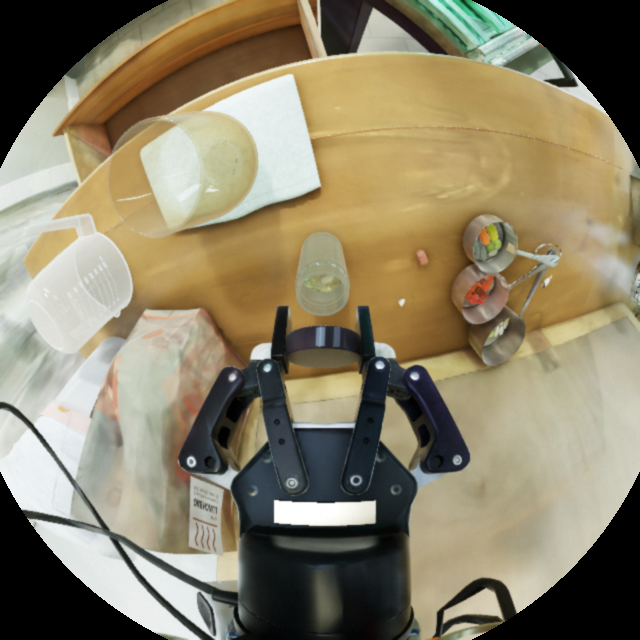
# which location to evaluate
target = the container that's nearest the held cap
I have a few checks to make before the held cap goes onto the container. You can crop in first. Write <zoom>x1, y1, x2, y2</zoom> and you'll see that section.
<zoom>220, 240, 400, 420</zoom>
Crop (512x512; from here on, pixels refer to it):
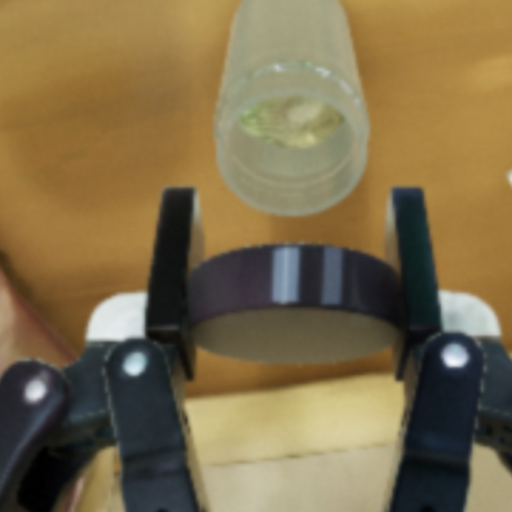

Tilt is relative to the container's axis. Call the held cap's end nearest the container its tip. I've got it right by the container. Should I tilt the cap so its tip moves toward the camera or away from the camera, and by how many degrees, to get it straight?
Tip away from the camera, 27°

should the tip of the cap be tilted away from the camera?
yes

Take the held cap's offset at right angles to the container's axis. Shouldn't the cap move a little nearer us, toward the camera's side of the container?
Yes

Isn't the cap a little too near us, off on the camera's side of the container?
No

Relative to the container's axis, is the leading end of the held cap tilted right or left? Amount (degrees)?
right, 1°
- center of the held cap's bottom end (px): (293, 284)
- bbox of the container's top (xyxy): [217, 88, 367, 215]
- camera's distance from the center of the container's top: 17.6 cm
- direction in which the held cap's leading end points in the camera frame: [0.01, -0.91, 0.42]
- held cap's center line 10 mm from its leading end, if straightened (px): (294, 318)
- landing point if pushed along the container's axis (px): (292, 171)
